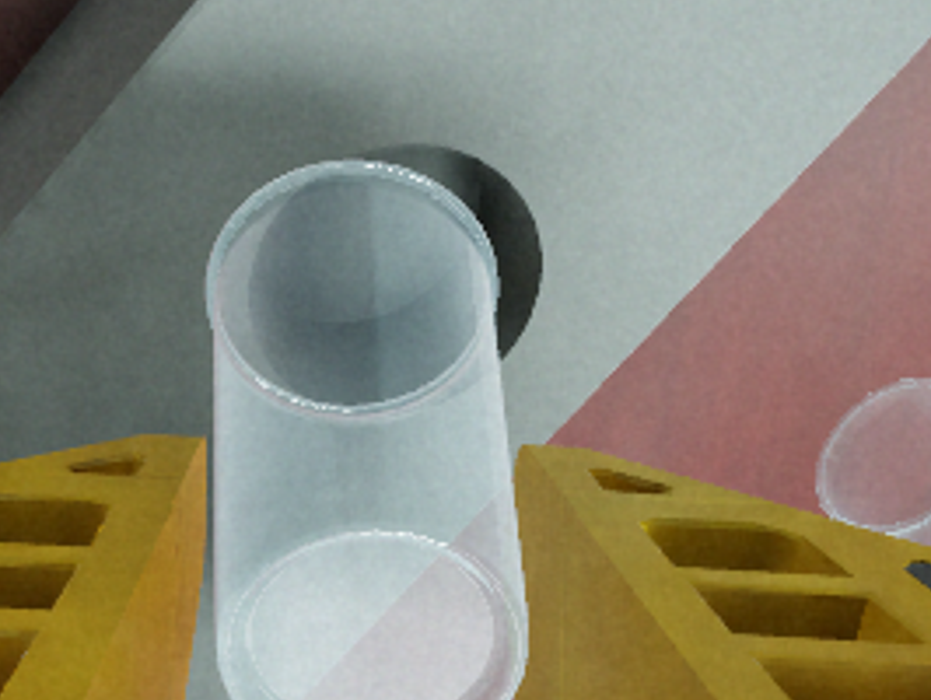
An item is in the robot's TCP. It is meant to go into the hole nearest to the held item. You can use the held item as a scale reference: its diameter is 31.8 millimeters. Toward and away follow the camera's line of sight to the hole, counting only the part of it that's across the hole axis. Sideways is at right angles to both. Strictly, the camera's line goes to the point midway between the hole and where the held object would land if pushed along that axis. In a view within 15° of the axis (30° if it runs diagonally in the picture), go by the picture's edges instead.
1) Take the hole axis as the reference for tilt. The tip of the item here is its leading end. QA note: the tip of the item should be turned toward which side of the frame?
Left
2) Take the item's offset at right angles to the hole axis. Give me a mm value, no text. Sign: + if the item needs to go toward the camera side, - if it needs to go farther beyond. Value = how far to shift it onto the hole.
-7.6
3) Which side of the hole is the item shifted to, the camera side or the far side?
The camera side, 7.6 mm.
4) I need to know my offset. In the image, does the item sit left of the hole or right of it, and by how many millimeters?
Left of it, 4.9 mm
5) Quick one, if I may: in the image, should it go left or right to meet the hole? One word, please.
right
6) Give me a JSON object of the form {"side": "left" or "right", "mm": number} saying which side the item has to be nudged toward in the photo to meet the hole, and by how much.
{"side": "right", "mm": 4.9}
